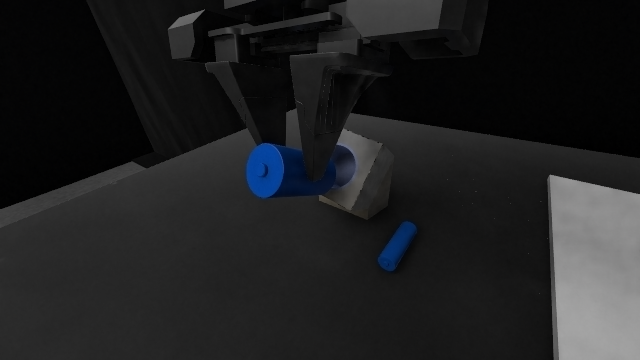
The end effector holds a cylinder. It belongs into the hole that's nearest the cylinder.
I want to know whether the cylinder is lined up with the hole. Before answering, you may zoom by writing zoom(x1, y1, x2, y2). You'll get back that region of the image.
zoom(250, 110, 390, 250)
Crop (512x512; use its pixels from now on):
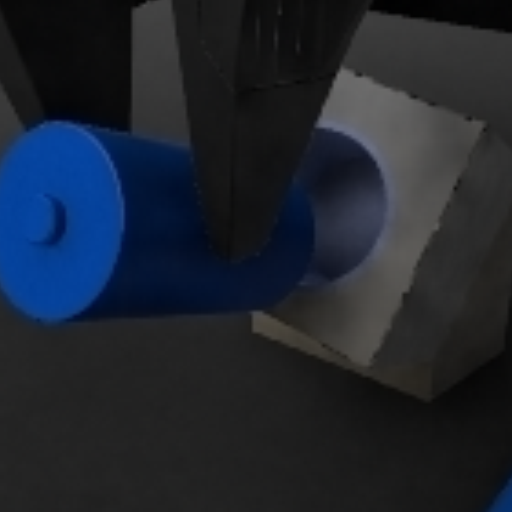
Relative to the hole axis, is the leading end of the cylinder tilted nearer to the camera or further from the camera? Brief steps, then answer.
Leading end at [251, 235]
50 mm back along its center line: [85, 224]
If it were straight, that would be at [123, 209]
The difference has a component of 35.7 px further from the camera
At about 4.88 px/mm, that's 35.7 / 4.88 = 7.3 mm
Its back end leans asin(7.3 / 50) = 8° that way, so its leading end points nearer to the camera
So: nearer
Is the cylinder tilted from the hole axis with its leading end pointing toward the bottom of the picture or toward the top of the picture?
up
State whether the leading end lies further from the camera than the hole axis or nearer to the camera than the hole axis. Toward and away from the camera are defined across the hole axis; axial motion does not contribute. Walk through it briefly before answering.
Leading end at [251, 235], hole at [310, 206]
Gap along the axis ≈ 8.2 mm
Pushed straight in, it lands at [266, 238]
Its miss has a component of 34.0 px further from the camera
Scale that way ≈ 4.08 px/mm
Offset = 34.0 / 4.08 = 8.3 mm
So: further
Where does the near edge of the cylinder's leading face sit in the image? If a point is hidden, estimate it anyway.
[315, 254]
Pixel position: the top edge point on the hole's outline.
[330, 129]
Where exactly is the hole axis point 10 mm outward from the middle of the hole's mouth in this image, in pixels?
[293, 200]
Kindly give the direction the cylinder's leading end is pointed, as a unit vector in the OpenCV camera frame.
[0.57, 0.02, 0.82]
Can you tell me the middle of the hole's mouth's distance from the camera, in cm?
19.8 cm
